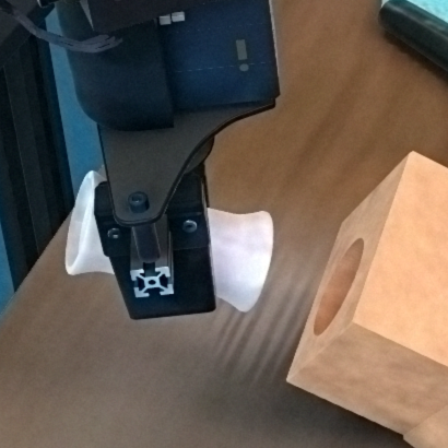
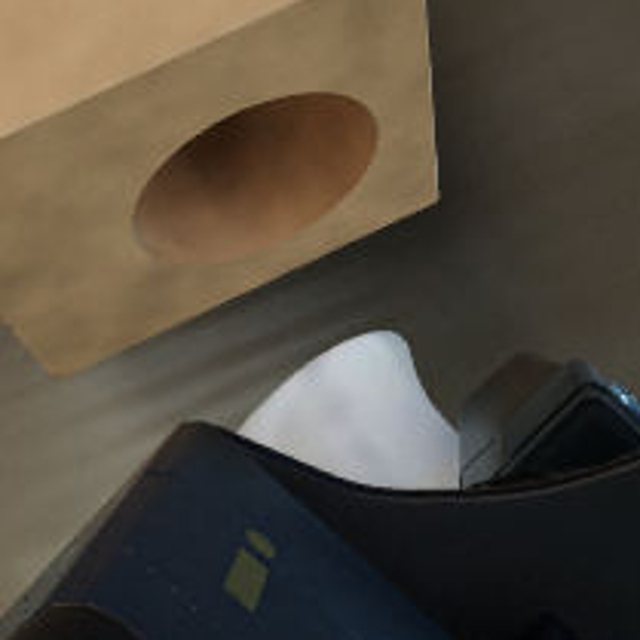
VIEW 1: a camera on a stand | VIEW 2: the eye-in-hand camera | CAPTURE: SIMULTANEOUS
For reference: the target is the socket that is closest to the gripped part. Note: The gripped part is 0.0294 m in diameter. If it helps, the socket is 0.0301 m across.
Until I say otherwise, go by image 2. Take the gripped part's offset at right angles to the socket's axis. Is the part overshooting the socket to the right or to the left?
left
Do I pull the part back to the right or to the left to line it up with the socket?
right
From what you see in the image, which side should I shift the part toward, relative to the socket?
The right
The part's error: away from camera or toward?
Away from the camera.
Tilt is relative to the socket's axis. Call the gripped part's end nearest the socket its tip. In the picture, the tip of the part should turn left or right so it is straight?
right
